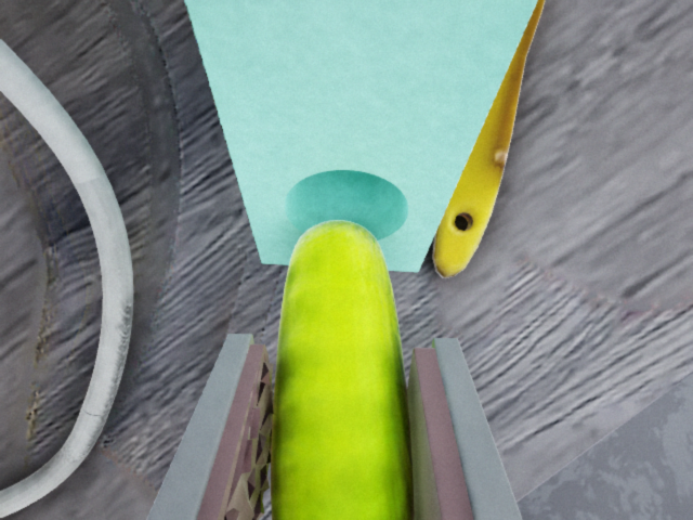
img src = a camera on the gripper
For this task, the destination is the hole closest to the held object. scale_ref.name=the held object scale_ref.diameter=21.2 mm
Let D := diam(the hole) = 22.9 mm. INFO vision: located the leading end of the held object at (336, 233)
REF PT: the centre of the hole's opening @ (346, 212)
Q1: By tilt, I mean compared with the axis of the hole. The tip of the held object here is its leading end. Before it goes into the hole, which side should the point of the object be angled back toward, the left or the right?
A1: It should be angled back toward the right.

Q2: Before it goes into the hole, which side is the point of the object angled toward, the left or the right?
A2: It's angled toward the left.

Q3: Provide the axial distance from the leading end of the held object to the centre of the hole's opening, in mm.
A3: 0.9

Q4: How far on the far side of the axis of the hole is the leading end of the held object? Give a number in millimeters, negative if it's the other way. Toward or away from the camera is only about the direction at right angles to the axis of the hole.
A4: +5.9

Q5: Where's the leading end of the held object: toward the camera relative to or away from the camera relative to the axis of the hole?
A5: away

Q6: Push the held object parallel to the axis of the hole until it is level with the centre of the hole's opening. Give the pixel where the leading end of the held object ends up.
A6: (337, 229)

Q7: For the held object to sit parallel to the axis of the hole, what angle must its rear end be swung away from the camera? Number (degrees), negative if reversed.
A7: 0.0
